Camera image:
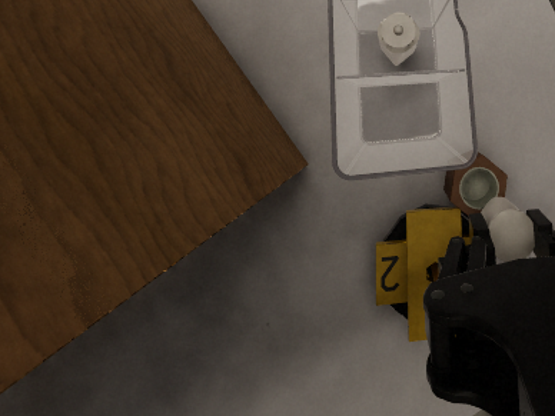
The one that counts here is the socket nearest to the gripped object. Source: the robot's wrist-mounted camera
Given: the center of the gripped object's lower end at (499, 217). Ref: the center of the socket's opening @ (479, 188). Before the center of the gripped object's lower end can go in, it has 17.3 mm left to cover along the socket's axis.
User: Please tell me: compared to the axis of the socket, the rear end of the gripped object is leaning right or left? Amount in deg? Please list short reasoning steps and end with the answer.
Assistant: Leading end at (499, 217)
20 mm back along its center line: (508, 231)
If it were straight, that would be at (511, 231)
The difference has a component of 3.1 px left
At about 1.81 px/mm, that's 3.1 / 1.81 = 1.7 mm
Its rear end leans asin(1.7 / 20) = 5° that way, so its leading end points right
Answer: Left, 5°

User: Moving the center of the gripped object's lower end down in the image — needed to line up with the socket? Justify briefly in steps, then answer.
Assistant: Leading end at (499, 217), socket at (479, 188)
Gap along the axis ≈ 17.3 mm
Pushed straight in, it lands at (491, 208)
Its miss has a component of 20.4 px down in the image
Scale that way ≈ 1.62 px/mm
Offset = 20.4 / 1.62 = 12.6 mm
Answer: No

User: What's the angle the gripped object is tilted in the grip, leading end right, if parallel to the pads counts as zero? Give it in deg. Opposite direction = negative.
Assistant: 0

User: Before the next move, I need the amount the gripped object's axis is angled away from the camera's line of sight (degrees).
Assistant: 22°

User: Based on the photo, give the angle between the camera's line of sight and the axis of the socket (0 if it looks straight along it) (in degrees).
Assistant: 20°
